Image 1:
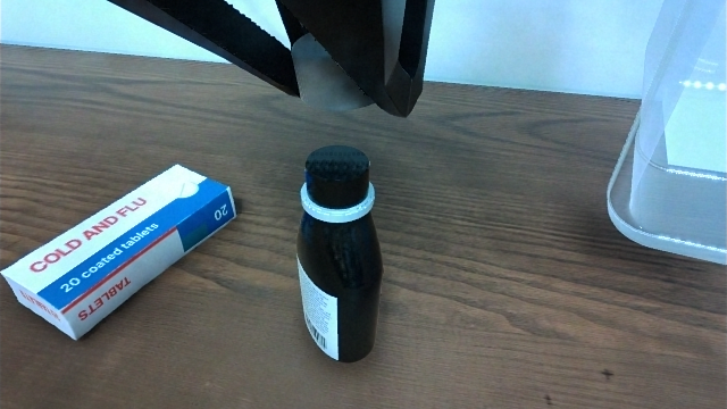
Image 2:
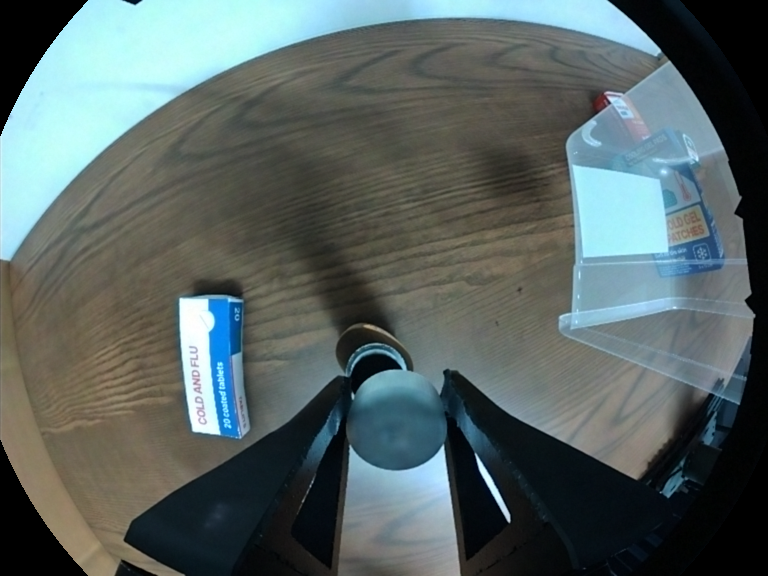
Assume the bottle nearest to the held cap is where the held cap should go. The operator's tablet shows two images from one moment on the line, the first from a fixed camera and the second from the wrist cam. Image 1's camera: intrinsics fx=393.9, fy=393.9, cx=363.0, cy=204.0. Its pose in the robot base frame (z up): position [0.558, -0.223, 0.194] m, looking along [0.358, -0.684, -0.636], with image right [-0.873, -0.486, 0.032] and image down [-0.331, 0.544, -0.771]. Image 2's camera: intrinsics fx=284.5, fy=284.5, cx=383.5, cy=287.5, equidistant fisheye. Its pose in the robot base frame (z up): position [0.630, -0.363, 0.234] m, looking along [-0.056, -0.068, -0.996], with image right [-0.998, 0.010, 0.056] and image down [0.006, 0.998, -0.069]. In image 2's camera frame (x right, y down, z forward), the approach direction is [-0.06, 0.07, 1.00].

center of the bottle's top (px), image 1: (337, 161)
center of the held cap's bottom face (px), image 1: (347, 88)
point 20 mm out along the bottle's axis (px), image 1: (337, 113)
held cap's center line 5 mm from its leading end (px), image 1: (344, 73)
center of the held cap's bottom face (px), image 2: (397, 411)
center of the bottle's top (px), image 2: (377, 381)
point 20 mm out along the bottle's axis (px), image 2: (379, 394)
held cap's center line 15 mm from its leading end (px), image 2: (396, 433)
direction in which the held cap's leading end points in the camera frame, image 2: [0.05, -0.03, 1.00]
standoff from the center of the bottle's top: 31.4 mm
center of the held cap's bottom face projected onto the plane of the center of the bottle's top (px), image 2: (389, 386)
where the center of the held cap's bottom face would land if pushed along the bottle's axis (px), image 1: (346, 168)
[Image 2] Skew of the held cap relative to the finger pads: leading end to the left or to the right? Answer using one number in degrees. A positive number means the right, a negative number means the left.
2
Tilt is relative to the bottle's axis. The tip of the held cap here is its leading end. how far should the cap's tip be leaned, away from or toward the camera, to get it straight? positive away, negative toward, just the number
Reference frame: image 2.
+5°
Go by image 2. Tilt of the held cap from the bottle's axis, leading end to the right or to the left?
right
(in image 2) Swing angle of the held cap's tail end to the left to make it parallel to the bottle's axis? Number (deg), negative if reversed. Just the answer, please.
-7
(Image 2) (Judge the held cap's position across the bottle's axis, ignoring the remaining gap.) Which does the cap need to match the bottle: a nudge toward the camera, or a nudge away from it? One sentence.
It needs a nudge toward the camera.
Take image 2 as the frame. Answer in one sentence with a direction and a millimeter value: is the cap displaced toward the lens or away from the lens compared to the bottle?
It is displaced 3.4 mm away from the lens.
